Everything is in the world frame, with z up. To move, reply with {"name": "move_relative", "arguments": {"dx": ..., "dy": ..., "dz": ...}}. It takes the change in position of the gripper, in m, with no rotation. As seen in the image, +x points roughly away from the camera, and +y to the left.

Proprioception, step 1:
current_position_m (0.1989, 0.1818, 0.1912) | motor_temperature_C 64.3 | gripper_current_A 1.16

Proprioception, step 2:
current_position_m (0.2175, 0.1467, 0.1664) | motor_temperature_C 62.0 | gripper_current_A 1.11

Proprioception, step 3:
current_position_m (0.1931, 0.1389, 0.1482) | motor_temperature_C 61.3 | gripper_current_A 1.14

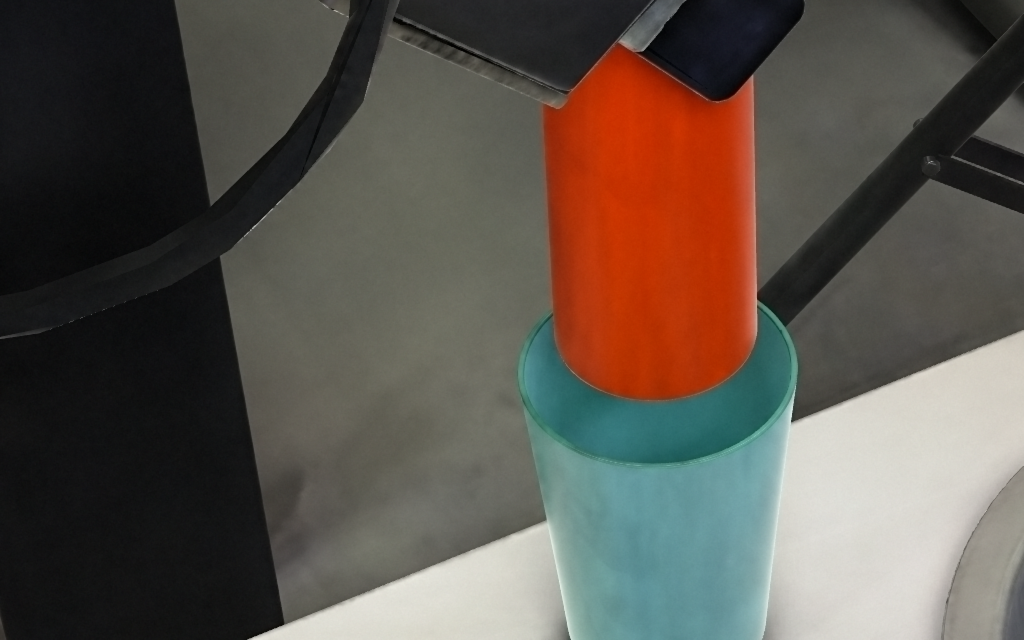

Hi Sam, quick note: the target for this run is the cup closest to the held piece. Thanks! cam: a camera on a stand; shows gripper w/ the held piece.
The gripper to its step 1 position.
{"name": "move_relative", "arguments": {"dx": 0.0058, "dy": 0.0429, "dz": 0.0430}}

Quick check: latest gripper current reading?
1.14 A

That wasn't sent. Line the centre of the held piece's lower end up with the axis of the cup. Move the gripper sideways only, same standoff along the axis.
{"name": "move_relative", "arguments": {"dx": -0.0002, "dy": 0.0000, "dz": 0.0000}}

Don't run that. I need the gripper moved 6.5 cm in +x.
{"name": "move_relative", "arguments": {"dx": 0.0650, "dy": 0.0000, "dz": 0.0000}}
